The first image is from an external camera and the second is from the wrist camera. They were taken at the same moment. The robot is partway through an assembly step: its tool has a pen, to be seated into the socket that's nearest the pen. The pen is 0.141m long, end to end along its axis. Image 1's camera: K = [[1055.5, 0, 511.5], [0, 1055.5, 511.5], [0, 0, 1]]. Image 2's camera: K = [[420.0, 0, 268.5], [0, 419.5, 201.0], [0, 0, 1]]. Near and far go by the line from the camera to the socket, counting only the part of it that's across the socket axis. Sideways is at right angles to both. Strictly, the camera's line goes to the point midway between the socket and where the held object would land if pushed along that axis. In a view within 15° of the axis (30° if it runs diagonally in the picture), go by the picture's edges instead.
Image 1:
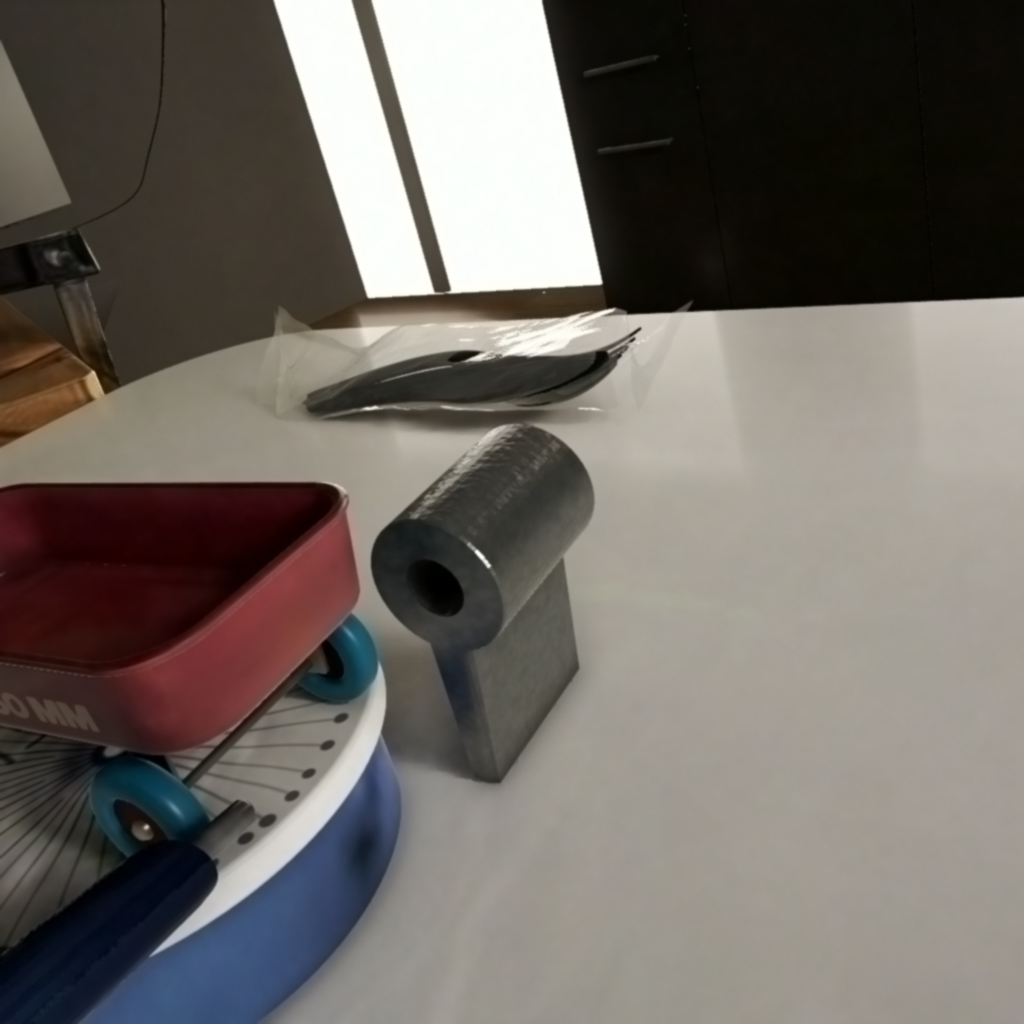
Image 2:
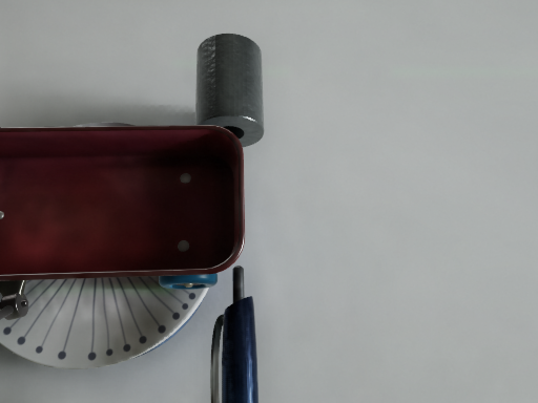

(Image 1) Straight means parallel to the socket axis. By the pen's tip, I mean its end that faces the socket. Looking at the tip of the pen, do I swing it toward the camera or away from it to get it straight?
Toward
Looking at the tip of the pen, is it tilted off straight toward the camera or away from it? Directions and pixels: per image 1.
Away
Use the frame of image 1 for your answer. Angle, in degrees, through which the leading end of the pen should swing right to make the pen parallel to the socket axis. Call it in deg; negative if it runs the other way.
-6
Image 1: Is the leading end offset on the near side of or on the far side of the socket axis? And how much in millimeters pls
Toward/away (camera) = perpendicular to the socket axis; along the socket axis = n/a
2.0 mm to the near side
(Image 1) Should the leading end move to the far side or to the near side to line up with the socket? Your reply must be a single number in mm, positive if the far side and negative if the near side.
2.0
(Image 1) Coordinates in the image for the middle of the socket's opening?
[435, 588]
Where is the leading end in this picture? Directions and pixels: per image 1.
[249, 807]
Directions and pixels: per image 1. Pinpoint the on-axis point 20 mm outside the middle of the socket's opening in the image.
[371, 655]
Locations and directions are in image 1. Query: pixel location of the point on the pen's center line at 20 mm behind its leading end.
[139, 903]
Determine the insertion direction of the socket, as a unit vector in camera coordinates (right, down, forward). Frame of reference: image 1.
[0.47, -0.50, 0.73]
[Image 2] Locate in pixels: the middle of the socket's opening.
[229, 133]
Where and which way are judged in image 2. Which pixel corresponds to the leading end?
[238, 266]
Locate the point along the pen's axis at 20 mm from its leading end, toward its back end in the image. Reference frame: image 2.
[239, 322]
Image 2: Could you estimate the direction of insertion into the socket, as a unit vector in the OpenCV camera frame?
[-0.03, -0.94, 0.33]
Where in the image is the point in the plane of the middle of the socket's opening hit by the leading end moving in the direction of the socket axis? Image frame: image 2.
[236, 133]
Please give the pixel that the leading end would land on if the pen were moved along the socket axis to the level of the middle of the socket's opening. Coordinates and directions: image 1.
[448, 591]
